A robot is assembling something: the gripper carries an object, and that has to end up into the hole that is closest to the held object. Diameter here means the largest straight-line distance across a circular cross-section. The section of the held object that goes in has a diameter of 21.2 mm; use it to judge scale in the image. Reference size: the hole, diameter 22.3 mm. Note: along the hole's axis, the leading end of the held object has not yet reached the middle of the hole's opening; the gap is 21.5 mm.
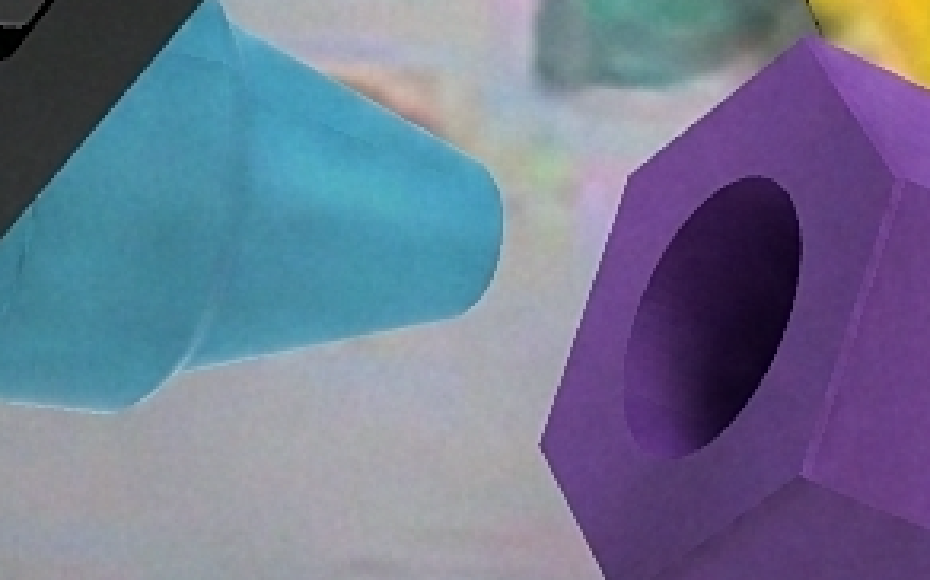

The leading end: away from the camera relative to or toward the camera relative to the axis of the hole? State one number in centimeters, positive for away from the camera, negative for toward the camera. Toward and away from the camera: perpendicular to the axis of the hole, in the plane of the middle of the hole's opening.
-0.2
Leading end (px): (473, 240)
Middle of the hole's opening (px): (710, 317)
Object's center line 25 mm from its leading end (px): (148, 189)
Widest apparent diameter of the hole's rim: 301 px
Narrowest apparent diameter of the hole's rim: 145 px
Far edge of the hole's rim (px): (644, 289)
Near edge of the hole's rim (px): (779, 346)
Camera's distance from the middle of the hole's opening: 38.1 cm
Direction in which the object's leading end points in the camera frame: [0.87, 0.13, 0.48]
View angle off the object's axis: 66 degrees
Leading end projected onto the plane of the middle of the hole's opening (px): (716, 343)
